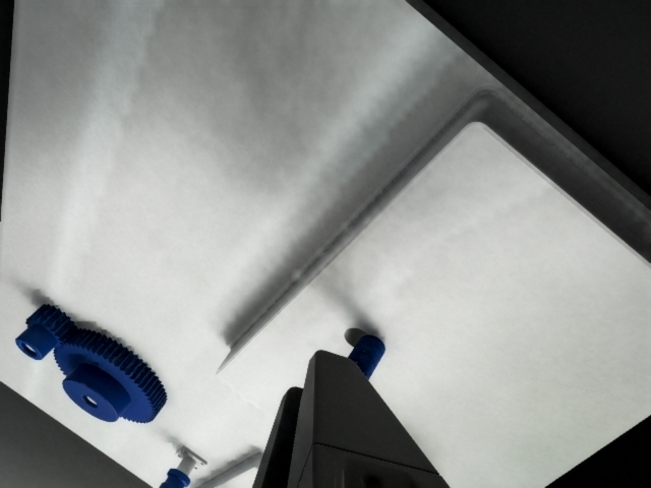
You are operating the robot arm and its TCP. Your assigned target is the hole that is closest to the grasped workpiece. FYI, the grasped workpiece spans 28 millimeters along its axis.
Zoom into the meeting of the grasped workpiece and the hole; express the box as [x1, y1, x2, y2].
[300, 280, 420, 400]
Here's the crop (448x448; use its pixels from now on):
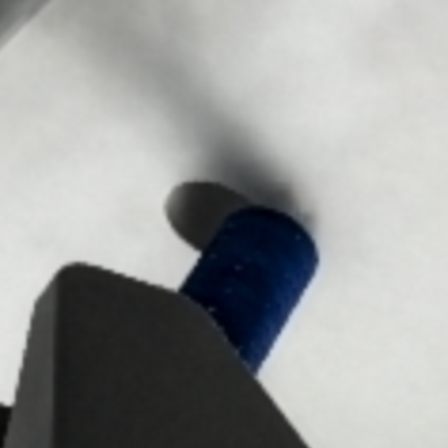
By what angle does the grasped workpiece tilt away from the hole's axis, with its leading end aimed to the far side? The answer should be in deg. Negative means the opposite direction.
12
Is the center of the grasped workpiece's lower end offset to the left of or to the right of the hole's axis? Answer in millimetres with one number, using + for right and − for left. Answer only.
4.4
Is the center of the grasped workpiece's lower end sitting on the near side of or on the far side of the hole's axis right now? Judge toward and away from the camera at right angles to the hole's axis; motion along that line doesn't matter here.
Near side
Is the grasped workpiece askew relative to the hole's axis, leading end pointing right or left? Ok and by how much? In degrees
Right, 6°
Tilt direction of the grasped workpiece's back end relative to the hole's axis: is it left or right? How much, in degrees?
Left, 6°
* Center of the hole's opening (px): [217, 223]
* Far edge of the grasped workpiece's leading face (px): [251, 281]
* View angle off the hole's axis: 53°
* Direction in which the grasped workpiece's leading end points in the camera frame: [0.43, -0.41, 0.81]
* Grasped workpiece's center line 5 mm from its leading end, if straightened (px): [248, 295]
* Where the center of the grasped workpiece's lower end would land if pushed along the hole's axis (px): [274, 235]
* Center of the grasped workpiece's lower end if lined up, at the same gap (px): [212, 234]
